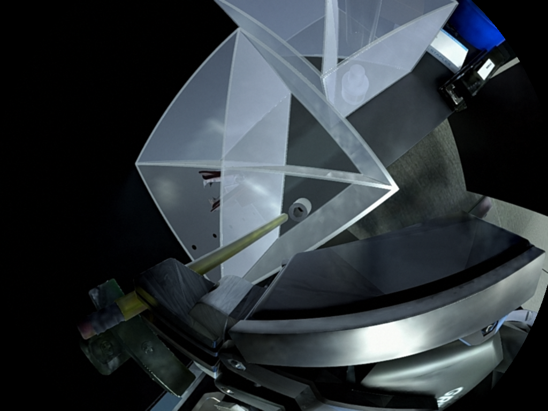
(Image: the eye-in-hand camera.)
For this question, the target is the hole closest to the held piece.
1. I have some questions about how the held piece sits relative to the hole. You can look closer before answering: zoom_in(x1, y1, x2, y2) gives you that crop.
zoom_in(250, 160, 350, 260)
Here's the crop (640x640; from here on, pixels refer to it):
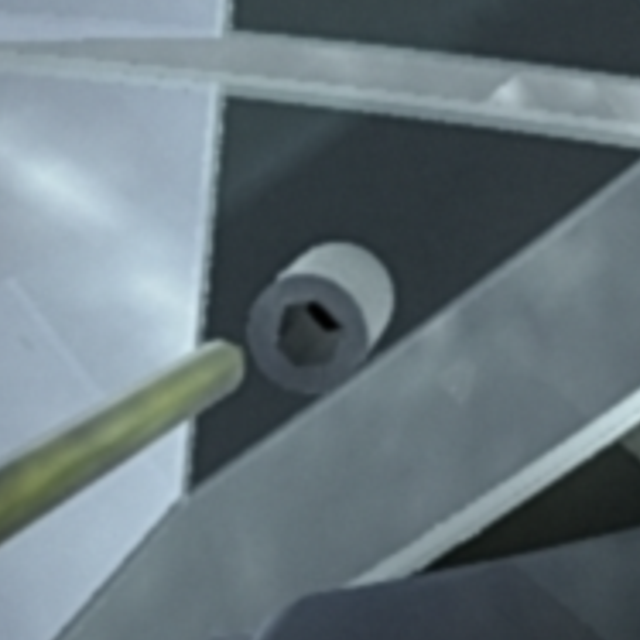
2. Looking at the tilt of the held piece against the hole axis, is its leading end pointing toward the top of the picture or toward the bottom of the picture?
down
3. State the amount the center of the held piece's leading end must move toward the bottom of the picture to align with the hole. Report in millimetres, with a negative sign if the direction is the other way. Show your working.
Leading end at [246, 349], hole at [306, 334]
Gap along the axis ≈ 33.0 mm
Pushed straight in, it lands at [290, 306]
Its miss has a component of 26.4 px toward the top of the picture
Scale that way ≈ 5.28 px/mm
Offset = 26.4 / 5.28 = 5.0 mm
So: 5.0
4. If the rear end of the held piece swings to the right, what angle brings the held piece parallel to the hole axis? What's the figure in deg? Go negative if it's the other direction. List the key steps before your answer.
Leading end at [246, 349]
50 mm back along its center line: [109, 431]
If it were straight, that would be at [146, 446]
The difference has a component of 37.2 px to the left
At about 7.69 px/mm, that's 37.2 / 7.69 = 4.8 mm
Its rear end leans asin(4.8 / 50) = 6° that way, so its leading end points to the right
So: 6
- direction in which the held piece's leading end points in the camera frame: [0.40, -0.16, 0.90]
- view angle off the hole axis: 18°
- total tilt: 6°
